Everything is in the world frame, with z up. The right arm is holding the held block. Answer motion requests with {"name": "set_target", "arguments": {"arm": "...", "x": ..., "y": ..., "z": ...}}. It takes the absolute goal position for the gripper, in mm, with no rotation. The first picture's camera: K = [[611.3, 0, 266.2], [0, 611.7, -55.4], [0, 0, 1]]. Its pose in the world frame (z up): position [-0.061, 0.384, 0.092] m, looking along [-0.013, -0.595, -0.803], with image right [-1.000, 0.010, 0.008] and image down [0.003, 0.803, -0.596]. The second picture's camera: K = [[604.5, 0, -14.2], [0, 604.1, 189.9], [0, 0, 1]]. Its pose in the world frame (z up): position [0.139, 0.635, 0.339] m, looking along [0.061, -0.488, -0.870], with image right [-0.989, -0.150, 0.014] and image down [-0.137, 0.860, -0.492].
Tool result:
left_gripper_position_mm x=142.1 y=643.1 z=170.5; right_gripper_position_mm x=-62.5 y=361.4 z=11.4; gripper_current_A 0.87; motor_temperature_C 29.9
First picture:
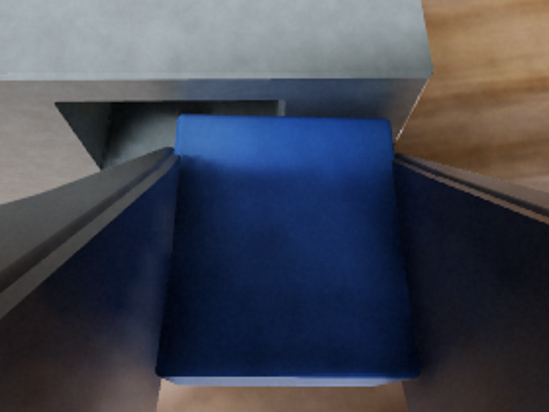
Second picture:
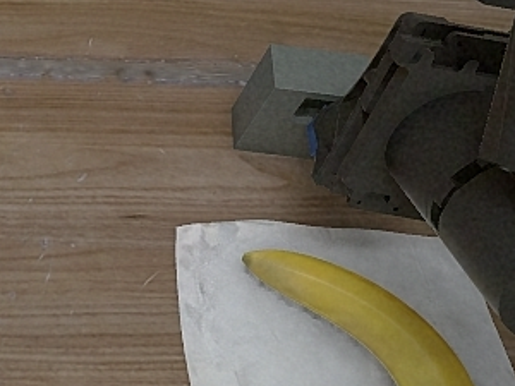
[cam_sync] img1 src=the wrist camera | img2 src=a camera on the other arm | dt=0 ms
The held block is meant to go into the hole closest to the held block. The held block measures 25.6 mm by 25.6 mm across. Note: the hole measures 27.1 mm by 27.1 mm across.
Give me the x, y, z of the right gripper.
x=-62.5 y=361.4 z=11.4
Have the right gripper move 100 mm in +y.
{"name": "set_target", "arguments": {"arm": "right", "x": -62.5, "y": 461.4, "z": 11.4}}
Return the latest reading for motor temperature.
29.9 C
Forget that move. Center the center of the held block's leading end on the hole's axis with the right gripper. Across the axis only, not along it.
{"name": "set_target", "arguments": {"arm": "right", "x": -49.4, "y": 361.4, "z": 13.3}}
